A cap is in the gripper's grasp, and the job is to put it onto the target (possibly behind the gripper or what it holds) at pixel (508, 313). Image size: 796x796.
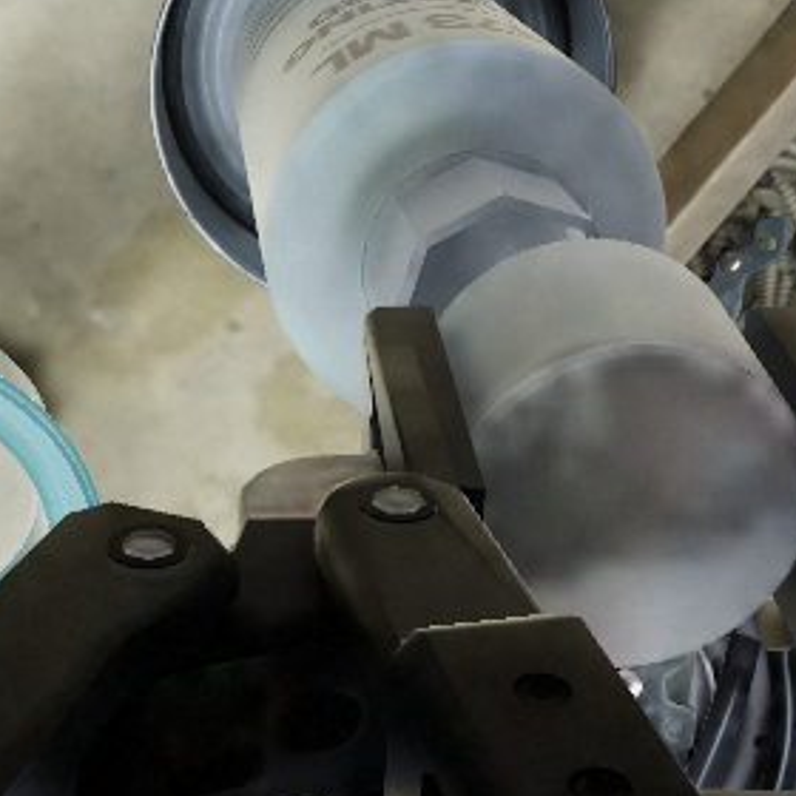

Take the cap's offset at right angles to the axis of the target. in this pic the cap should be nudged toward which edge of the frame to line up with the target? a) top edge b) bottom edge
a
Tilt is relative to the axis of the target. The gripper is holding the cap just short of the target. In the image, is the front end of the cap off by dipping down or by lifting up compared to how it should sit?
up
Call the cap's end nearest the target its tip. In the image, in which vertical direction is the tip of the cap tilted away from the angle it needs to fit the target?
Up
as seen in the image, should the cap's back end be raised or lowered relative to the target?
it should be raised.
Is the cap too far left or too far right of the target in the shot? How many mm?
Right, 2.7 mm
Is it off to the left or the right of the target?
right
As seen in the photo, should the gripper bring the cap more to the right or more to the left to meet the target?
It should bring it more to the left.
